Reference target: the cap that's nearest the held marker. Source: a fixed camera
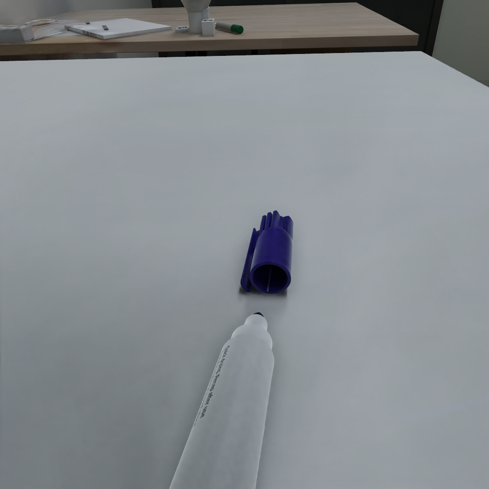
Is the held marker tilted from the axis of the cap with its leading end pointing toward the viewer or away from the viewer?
Away
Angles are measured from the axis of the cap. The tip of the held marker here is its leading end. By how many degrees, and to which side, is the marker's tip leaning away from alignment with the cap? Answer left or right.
3 degrees, right
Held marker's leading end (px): [258, 314]
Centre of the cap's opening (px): [270, 278]
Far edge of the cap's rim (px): [268, 291]
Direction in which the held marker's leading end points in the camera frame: [0.15, -0.28, 0.95]
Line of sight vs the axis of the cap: 40°
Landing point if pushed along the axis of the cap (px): [264, 279]
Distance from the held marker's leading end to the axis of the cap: 0.23 cm
